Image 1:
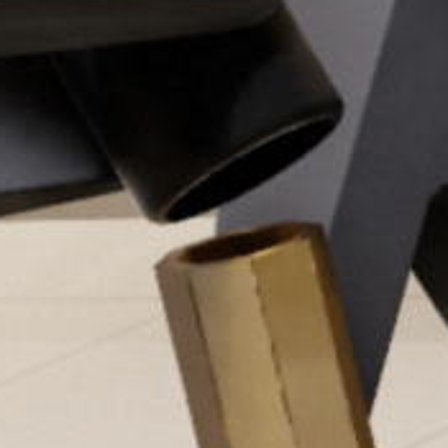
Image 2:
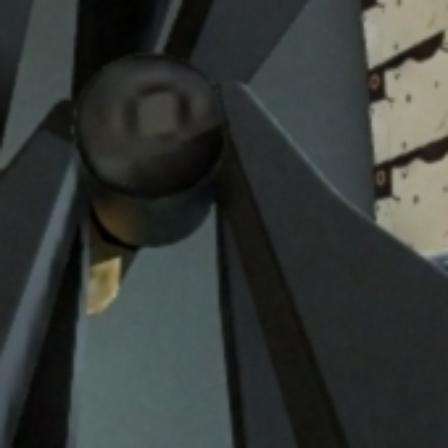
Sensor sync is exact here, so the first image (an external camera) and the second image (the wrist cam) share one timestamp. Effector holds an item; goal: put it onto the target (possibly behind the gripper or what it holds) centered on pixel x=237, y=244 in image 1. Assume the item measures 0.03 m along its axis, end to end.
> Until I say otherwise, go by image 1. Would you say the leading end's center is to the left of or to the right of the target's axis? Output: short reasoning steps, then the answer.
Leading end at (250, 170), target at (237, 244)
Gap along the axis ≈ 4.7 mm
Pushed straight on, it lands at (265, 237)
Its miss has a component of 28.6 px to the right
Scale that way ≈ 14.64 px/mm
Offset = 28.6 / 14.64 = 2.0 mm
Answer: right
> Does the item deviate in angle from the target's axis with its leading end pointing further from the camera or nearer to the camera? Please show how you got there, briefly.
If it were straight, the item would be seen about 80° from end-on
It's seen about 100° from end-on
Its rear end leans 100 - 80 = 20° further from the camera, so its leading end points nearer to the camera
Answer: nearer
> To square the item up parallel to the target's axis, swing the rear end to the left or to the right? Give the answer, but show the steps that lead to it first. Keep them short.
Leading end at (250, 170)
10 mm back along its center line: (176, 45)
If it were straight, that would be at (216, 27)
The difference has a component of 43.1 px to the left
At about 14.74 px/mm, that's 43.1 / 14.74 = 2.9 mm
Its rear end leans asin(2.9 / 10) = 17° that way, so its leading end points to the right
Answer: right
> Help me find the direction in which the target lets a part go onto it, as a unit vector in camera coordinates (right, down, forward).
[0.20, 0.94, 0.28]
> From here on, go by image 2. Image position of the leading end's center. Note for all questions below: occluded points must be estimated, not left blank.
(153, 189)
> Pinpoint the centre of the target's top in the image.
(129, 207)
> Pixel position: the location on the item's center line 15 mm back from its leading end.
(151, 159)
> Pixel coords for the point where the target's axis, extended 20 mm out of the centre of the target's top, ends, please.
(203, 175)
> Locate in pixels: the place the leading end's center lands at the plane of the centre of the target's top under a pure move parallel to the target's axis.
(137, 196)
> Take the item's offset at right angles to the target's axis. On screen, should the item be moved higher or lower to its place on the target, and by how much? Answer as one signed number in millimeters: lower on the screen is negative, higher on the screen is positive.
-1.0 mm
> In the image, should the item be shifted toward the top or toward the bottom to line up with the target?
Toward the bottom
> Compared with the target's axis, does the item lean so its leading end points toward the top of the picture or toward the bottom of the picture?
down
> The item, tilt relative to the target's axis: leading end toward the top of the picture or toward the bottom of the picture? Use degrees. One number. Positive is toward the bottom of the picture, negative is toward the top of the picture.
12
